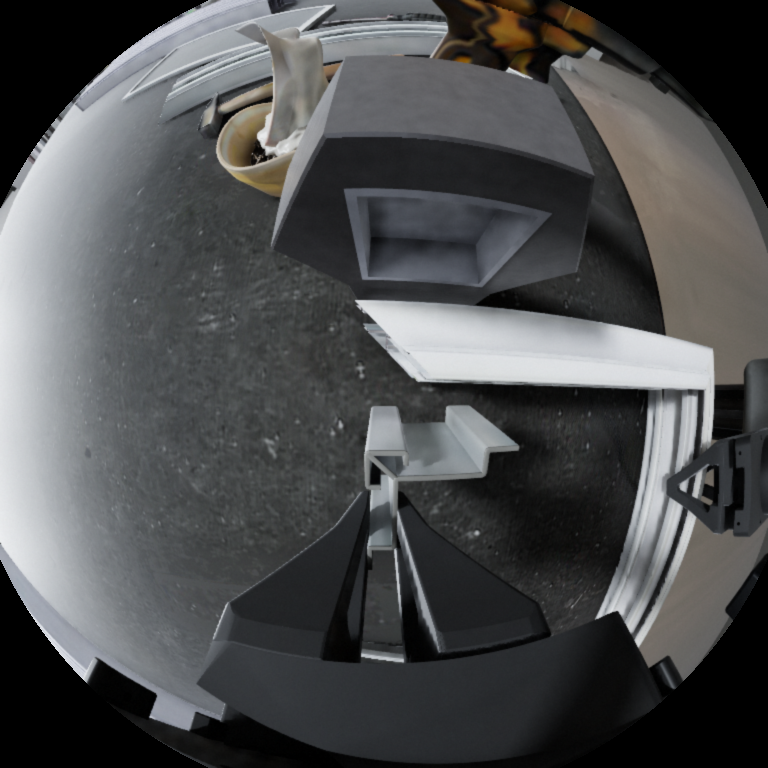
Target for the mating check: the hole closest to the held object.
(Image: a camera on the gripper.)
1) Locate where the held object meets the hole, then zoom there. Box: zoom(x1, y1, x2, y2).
zoom(270, 110, 730, 570)
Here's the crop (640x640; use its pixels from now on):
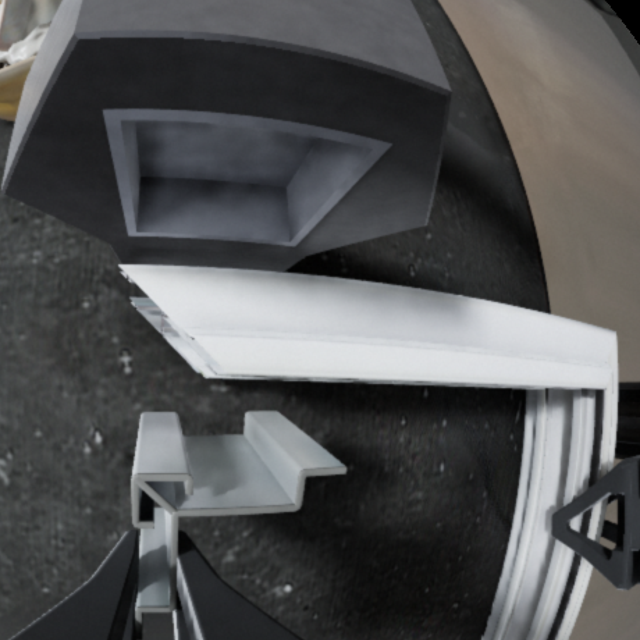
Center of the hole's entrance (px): x=230, y=194
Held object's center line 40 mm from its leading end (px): x=216, y=555
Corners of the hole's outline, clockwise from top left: x=120, y=120, x=372, y=149, x=289, y=242, x=136, y=232
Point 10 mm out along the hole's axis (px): x=230, y=228
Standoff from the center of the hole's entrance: 62.9 mm
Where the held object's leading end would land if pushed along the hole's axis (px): x=227, y=219
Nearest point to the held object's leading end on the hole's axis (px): x=226, y=442
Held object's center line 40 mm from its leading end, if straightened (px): x=214, y=566
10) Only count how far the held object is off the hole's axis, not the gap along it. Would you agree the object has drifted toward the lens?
No
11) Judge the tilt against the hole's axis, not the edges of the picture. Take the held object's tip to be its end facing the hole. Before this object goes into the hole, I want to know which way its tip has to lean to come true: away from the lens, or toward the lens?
Away from the lens
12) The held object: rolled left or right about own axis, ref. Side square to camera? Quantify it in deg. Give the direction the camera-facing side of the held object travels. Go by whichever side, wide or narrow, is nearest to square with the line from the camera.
Right, 10.0°
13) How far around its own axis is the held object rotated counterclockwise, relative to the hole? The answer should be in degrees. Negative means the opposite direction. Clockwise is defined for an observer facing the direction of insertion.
-0.8
